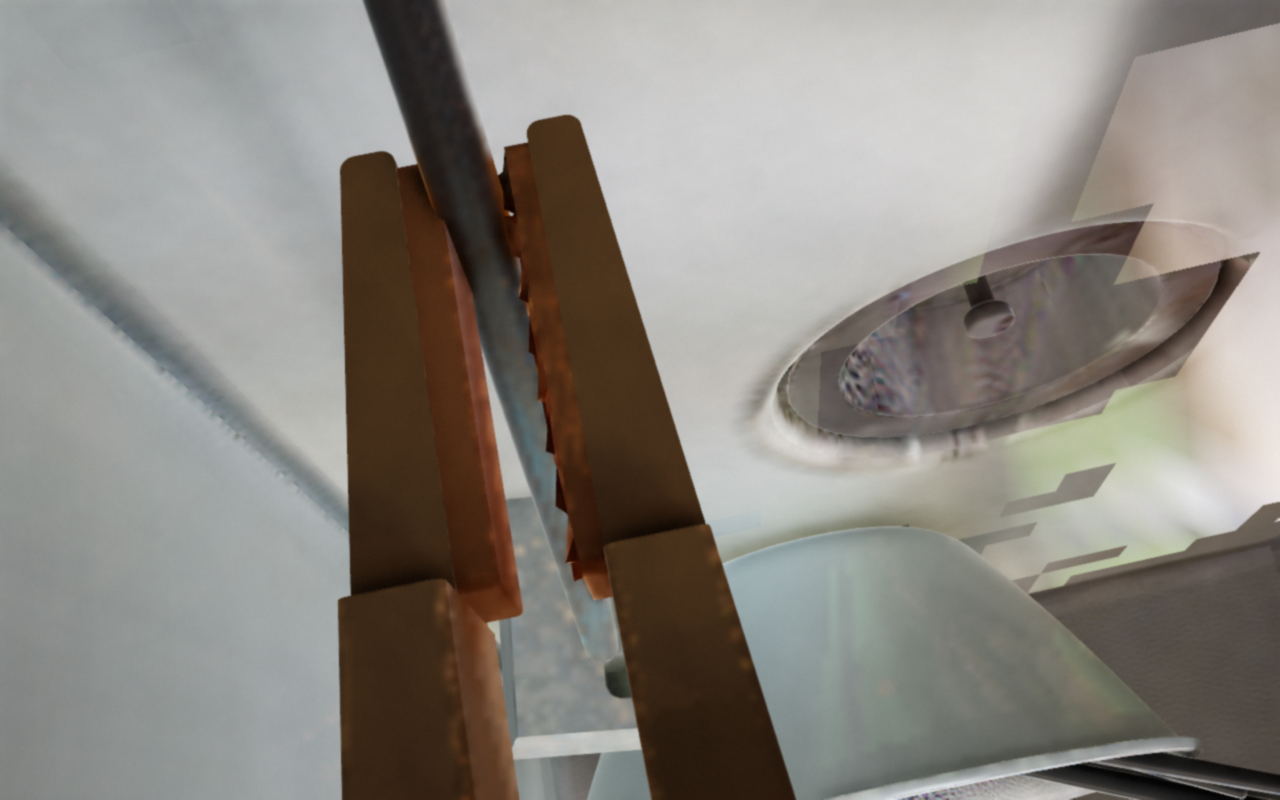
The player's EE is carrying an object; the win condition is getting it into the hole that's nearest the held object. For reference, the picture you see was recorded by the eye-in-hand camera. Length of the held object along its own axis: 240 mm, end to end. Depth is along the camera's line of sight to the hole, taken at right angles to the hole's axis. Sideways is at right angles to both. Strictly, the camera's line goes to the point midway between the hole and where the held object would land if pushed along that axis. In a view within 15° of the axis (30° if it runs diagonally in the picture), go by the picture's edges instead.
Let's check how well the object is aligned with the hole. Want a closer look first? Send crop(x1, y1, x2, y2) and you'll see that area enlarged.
crop(470, 560, 690, 780)
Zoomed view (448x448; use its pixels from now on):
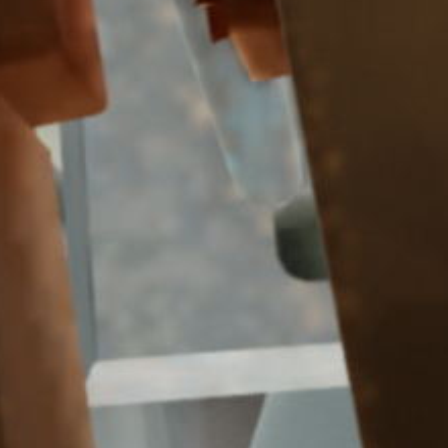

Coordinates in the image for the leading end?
(267,168)

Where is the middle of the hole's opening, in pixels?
(318,233)

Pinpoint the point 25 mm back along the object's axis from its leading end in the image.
(253,120)

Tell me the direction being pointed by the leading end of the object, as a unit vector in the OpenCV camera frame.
[0.03, 0.37, 0.93]

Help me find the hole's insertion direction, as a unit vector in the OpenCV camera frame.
[-0.17, 0.45, 0.88]

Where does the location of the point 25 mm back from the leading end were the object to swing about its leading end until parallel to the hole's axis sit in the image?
(303,100)

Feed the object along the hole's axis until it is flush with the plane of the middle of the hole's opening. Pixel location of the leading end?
(240,219)

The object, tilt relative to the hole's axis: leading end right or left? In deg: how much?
7° right

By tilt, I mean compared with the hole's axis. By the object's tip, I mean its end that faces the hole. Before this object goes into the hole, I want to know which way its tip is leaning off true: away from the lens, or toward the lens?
Away from the lens

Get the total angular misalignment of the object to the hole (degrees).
12
